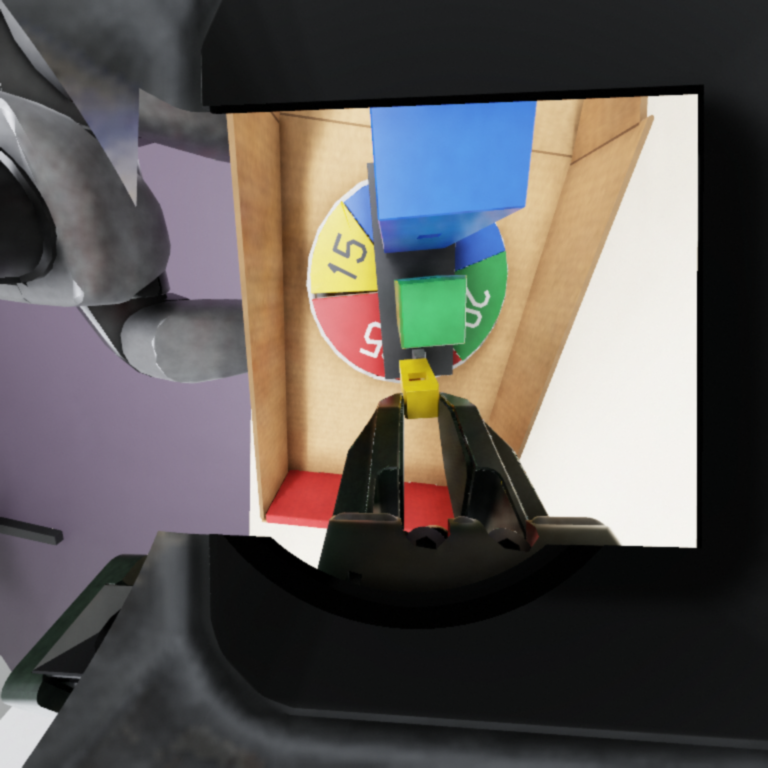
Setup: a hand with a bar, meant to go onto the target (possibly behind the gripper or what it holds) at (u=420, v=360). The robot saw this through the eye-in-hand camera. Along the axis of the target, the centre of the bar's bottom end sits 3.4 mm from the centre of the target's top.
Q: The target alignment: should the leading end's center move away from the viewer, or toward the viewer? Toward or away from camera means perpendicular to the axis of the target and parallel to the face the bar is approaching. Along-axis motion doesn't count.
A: toward
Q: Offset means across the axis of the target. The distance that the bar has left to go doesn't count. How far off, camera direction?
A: 3.5 mm too far from the camera.
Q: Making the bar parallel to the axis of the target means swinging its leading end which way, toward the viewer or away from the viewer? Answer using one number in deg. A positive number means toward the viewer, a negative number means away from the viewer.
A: 0.4
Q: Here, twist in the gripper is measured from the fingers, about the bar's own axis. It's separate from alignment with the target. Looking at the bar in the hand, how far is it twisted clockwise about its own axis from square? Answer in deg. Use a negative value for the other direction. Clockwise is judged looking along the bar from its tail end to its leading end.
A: -2.2
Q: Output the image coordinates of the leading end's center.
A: (413, 371)
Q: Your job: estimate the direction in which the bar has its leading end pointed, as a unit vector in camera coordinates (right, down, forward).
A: [0.01, -0.37, 0.93]
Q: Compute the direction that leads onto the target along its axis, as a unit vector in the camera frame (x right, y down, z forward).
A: [0.02, -0.38, 0.92]
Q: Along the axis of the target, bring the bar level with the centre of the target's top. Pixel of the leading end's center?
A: (412, 369)
